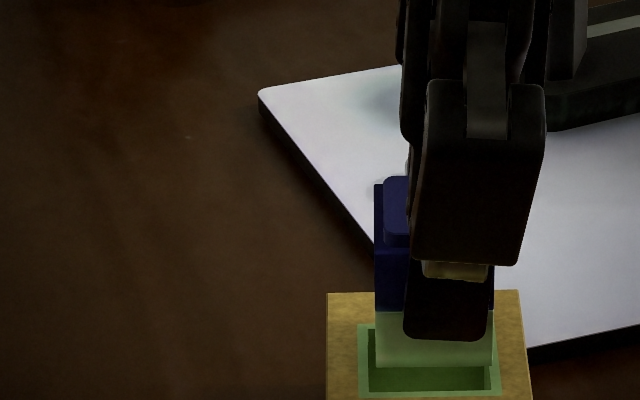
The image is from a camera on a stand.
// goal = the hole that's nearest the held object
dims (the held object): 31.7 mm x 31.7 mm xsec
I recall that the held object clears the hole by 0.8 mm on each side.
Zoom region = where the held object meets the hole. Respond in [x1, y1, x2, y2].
[340, 140, 600, 400]
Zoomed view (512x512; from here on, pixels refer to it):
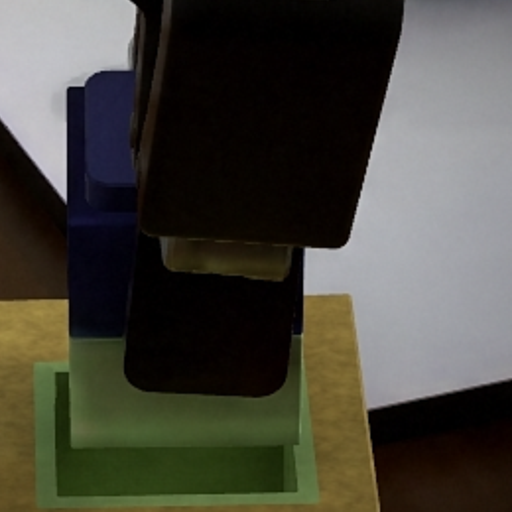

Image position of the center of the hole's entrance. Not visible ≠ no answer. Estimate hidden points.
(173,430)

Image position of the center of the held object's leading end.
(183,375)

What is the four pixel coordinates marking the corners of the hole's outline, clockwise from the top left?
(53,371), (285,367), (298,492), (56,497)

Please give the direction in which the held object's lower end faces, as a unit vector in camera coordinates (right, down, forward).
[0.03, 0.81, 0.59]

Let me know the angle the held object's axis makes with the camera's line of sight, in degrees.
51 degrees

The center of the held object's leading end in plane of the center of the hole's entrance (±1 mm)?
no

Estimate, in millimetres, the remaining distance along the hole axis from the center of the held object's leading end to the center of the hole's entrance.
7 mm

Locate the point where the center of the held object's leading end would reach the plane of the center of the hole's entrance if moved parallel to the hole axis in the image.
(183,420)

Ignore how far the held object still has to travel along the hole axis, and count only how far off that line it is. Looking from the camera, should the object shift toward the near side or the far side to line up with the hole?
Near side

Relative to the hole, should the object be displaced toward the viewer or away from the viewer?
Toward the viewer

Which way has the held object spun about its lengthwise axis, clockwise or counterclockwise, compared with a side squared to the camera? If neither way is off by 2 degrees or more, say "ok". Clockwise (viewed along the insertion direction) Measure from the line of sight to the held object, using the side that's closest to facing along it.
ok

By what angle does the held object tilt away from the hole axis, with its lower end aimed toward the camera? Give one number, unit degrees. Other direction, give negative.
-8

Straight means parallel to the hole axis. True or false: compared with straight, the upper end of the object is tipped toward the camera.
True
